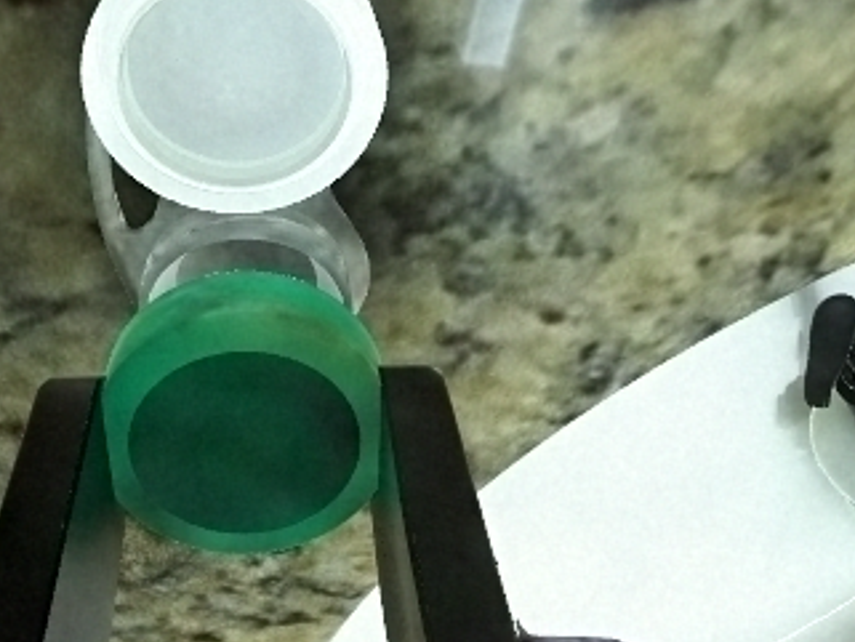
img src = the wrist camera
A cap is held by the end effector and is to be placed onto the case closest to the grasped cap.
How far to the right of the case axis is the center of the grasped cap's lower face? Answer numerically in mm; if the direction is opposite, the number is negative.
0.1

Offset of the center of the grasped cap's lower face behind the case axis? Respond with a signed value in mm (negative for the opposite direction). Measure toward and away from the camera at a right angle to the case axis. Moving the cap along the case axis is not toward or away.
-0.2

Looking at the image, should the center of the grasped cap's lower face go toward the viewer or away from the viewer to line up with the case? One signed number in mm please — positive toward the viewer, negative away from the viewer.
-0.2

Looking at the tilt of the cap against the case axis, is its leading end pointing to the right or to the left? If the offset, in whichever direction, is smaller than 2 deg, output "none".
none

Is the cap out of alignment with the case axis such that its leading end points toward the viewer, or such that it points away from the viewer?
away

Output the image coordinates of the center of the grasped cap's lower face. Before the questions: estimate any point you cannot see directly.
(245, 389)

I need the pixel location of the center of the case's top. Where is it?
(245, 319)

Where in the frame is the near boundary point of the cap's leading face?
(247, 269)

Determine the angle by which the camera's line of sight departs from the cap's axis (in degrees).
38.8 deg

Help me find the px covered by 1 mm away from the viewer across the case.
6.1

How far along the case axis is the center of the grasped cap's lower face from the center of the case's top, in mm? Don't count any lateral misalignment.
11.5 mm

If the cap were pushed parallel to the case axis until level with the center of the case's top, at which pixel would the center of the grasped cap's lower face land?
(246, 318)

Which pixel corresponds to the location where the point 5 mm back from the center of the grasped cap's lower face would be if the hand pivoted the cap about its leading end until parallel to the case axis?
(244, 425)

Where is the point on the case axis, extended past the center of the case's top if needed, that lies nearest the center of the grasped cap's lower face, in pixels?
(244, 390)
